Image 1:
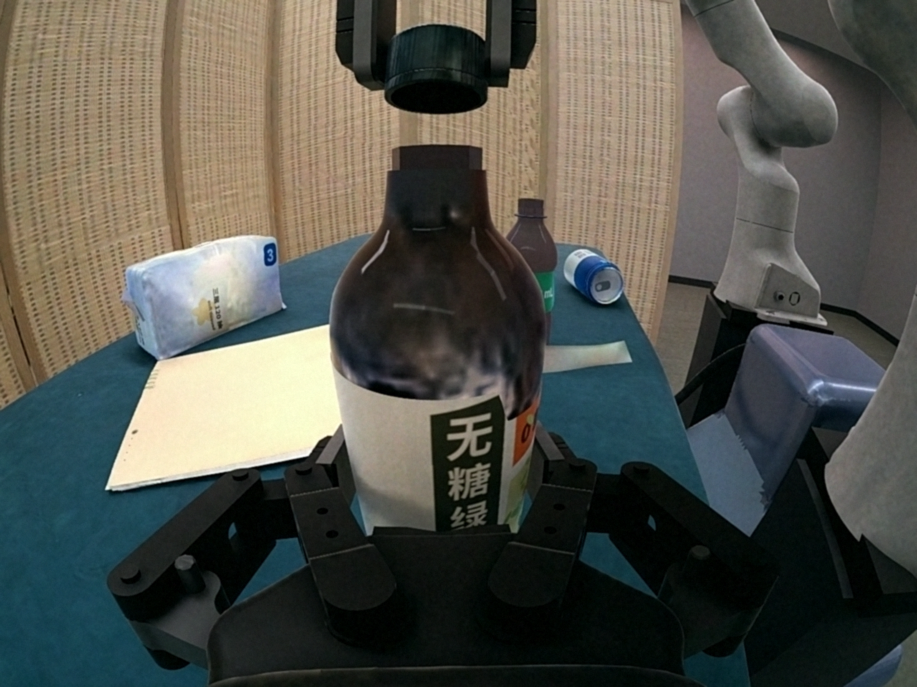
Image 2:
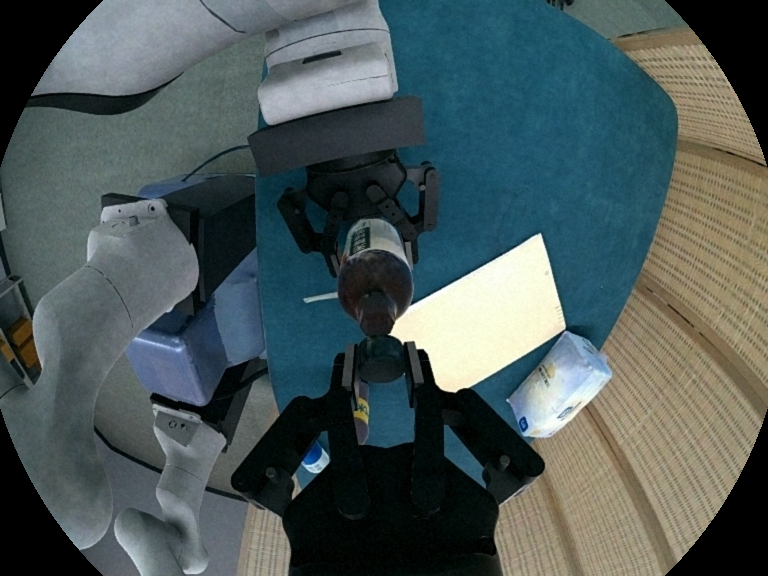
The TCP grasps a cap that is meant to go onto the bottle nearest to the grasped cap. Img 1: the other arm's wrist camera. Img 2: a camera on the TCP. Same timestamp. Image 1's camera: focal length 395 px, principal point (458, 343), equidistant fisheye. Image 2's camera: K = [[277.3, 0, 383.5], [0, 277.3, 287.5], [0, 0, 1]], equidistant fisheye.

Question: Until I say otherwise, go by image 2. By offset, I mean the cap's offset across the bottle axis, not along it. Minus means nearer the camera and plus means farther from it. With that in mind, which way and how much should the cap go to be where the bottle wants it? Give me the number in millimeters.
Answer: -8.2 mm
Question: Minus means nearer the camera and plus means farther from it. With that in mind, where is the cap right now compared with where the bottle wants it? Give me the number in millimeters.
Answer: +8.2 mm
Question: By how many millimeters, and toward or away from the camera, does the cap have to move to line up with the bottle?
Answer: 8.2 mm toward the camera.
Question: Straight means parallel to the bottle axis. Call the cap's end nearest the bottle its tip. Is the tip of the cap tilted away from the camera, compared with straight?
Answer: No
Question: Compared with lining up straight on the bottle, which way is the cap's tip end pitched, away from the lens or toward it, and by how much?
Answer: Toward the lens, 10°
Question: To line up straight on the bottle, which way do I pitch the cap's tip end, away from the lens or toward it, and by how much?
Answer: Away from the lens, 10°
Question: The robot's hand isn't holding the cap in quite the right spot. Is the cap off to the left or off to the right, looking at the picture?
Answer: It's off to the right.
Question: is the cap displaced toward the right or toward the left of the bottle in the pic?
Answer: toward the right
